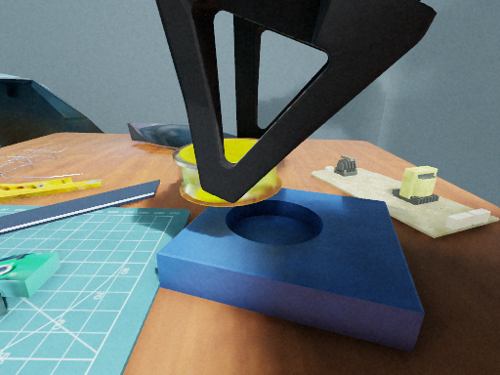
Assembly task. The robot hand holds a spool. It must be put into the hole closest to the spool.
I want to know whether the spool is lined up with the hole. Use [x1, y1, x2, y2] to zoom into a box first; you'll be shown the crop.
[50, 40, 360, 350]
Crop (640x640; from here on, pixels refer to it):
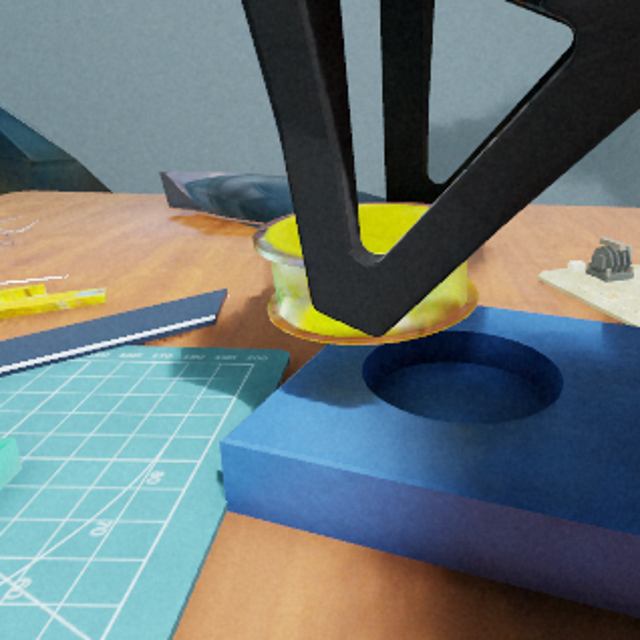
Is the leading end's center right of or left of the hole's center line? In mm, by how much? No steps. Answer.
left, 22.0 mm
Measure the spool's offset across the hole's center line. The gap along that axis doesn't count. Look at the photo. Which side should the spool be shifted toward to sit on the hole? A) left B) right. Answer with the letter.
B
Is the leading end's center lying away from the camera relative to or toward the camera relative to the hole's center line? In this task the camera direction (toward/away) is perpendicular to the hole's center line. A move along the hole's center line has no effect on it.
toward
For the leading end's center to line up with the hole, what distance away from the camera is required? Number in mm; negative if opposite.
6.4
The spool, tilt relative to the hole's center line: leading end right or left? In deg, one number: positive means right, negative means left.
4
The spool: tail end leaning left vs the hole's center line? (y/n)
yes
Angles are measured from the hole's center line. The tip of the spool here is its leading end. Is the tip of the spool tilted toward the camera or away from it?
away
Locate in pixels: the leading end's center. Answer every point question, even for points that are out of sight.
(373, 297)
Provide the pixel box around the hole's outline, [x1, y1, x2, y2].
[362, 330, 562, 423]
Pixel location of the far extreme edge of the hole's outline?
(457, 330)
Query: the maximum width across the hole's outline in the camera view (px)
201 px
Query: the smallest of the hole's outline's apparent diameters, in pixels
92 px
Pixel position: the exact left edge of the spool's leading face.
(270, 299)
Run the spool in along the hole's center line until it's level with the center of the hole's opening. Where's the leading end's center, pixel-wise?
(373, 378)
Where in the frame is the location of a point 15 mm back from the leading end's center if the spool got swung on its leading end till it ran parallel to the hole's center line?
(374, 234)
